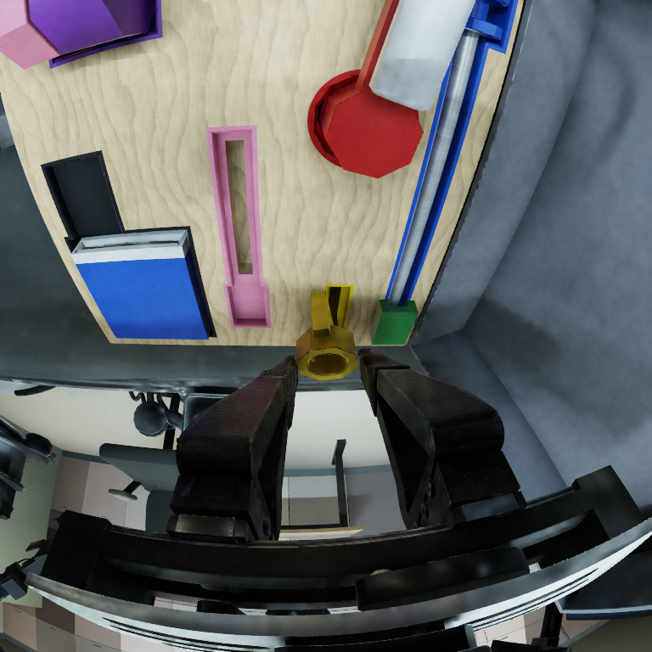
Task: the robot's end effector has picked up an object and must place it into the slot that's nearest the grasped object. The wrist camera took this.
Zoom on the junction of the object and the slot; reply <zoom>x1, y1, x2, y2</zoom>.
<zoom>260, 270, 380, 390</zoom>
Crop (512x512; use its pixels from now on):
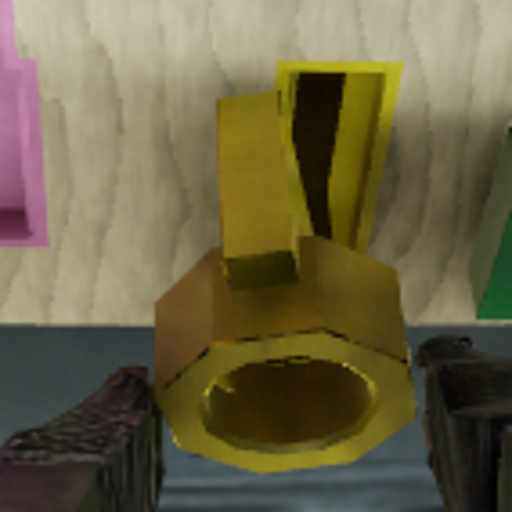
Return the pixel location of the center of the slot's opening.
(320, 194)
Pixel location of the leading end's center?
(275, 200)
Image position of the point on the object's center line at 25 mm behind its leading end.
(287, 383)
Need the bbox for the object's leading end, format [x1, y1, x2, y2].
[215, 87, 325, 296]
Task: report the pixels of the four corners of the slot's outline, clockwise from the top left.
(294, 73), (383, 75), (342, 295), (266, 295)
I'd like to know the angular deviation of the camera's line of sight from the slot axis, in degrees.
49 degrees
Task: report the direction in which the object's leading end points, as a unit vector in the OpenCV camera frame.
[-0.05, -0.78, 0.63]
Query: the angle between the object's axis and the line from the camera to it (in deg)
50 degrees
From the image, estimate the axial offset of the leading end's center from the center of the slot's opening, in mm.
0.7 mm
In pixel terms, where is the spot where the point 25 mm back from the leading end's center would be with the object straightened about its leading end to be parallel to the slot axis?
(288, 383)
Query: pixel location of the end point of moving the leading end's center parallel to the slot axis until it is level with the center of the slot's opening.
(274, 196)
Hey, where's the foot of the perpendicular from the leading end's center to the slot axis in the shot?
(320, 199)
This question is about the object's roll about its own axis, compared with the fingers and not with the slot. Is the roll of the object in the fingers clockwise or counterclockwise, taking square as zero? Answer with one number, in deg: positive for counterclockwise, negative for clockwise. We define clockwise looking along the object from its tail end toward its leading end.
8
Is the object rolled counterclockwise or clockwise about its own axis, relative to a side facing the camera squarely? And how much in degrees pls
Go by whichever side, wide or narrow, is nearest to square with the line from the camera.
counterclockwise, 7 degrees
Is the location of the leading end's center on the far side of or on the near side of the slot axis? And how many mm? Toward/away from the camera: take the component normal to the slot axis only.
near side, 0.4 mm
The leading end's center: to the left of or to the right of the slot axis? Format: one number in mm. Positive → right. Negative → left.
-5.3
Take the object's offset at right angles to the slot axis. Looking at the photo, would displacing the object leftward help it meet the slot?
No
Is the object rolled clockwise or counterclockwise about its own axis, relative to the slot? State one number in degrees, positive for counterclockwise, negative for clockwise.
14
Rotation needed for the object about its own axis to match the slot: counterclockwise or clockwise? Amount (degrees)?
clockwise, 14 degrees
